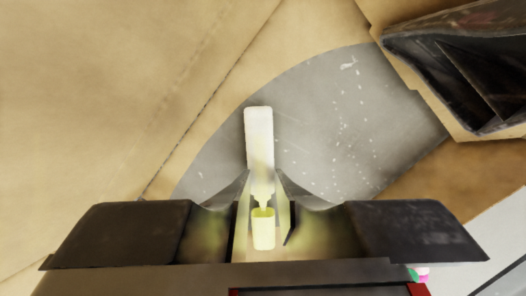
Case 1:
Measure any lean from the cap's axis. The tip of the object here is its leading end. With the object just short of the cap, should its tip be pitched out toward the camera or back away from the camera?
Out toward the camera
